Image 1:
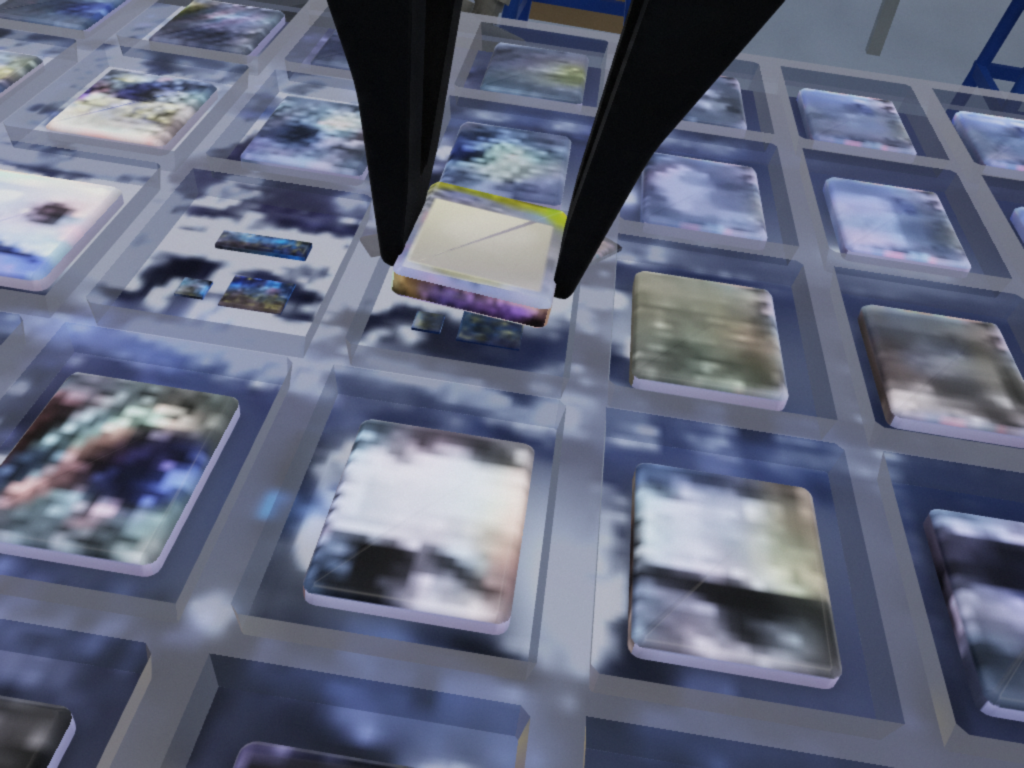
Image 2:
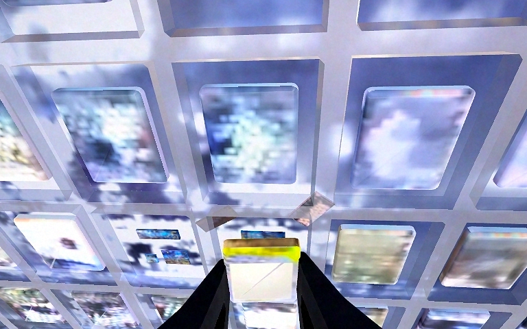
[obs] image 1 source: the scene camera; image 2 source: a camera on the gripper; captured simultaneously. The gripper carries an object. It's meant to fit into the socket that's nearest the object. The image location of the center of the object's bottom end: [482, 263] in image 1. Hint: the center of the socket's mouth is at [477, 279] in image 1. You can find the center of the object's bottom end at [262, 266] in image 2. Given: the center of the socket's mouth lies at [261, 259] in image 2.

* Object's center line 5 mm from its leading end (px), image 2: [262, 277]
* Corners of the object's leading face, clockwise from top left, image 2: [223, 237], [299, 235], [295, 290], [231, 291]
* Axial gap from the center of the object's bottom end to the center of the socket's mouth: 3.2 mm
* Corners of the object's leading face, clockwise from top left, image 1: [429, 202], [564, 235], [545, 333], [387, 295]
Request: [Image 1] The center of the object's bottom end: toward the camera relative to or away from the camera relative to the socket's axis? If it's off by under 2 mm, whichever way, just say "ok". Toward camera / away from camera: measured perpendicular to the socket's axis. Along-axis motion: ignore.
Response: ok
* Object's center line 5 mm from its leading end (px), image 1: [487, 238]
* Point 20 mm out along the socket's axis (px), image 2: [256, 311]
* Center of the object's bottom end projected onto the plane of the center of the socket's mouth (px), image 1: [481, 278]
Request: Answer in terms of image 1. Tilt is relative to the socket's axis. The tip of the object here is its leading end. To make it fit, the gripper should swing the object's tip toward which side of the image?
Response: Right
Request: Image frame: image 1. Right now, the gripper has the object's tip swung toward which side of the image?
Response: Left
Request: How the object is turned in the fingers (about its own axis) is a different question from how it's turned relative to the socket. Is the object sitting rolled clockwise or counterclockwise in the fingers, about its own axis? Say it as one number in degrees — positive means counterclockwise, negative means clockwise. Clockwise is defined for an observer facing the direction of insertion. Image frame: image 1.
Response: 0
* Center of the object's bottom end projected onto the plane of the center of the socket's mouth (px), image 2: [263, 258]
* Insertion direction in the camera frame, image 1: [-0.10, 0.76, 0.65]
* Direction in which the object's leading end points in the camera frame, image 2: [0.00, -0.56, 0.83]
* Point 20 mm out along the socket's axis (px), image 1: [487, 178]
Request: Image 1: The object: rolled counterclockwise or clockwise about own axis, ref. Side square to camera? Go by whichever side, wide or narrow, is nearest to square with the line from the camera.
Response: Clockwise
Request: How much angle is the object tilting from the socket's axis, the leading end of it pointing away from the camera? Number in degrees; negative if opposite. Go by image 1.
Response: -1
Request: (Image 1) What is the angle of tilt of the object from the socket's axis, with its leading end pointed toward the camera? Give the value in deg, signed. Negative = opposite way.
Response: 1
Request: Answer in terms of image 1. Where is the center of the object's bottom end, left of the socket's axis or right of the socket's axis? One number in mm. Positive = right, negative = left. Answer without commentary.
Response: 0.6
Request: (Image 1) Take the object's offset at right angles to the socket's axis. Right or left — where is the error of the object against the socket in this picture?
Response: Right
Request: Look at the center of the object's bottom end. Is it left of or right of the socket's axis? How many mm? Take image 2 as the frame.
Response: Right, 0.5 mm
